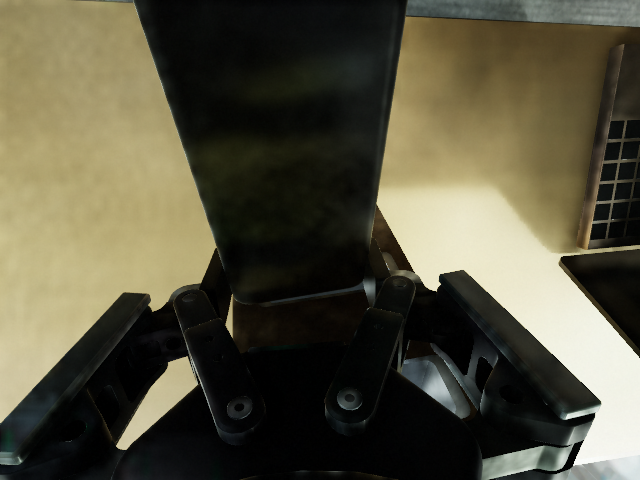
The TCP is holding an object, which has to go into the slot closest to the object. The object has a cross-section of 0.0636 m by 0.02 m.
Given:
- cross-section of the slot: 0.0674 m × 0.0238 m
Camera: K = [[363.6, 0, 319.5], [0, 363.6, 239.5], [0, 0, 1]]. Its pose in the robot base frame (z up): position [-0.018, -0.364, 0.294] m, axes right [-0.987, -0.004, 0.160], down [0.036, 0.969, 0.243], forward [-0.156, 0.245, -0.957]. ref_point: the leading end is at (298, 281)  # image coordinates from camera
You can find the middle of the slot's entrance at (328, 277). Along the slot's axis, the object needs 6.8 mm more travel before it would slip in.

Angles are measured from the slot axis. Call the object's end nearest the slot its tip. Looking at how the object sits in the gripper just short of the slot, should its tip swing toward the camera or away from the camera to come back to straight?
Its tip should swing 13° toward the camera.
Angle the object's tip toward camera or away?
toward
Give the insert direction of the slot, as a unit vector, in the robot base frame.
[-0.09, 0.91, -0.41]
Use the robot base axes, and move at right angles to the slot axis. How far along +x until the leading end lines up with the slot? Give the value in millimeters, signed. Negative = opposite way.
-16.6
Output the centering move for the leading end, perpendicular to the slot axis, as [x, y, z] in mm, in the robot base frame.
[-16.6, -4.3, -5.7]
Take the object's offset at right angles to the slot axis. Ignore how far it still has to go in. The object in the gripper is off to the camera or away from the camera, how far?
To the camera, 8.6 mm.
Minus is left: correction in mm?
15.9 mm
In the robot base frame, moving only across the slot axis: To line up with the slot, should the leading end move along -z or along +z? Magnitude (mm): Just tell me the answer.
5.7 mm -z
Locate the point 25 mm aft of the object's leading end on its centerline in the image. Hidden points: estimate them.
(295, 252)
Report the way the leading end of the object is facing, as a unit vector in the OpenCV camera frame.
[0.00, 0.61, 0.79]
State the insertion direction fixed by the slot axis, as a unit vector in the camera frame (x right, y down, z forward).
[0.02, 0.77, 0.63]
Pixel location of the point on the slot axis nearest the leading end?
(328, 268)
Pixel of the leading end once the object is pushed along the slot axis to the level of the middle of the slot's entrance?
(299, 290)
